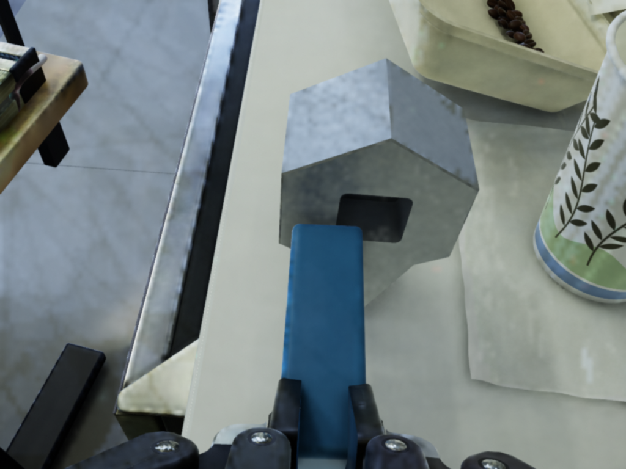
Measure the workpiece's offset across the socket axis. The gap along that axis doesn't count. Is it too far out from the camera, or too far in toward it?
Too far out from the camera, 3.6 mm.
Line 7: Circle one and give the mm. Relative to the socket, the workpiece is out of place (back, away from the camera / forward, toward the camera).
Back, away from the camera, 3.6 mm
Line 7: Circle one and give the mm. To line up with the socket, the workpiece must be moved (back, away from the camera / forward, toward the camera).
Forward, toward the camera, 3.6 mm
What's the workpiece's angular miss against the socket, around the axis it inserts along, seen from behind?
3 degrees counterclockwise
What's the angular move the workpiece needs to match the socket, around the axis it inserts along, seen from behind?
3 degrees clockwise
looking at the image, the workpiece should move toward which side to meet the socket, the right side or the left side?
the right side
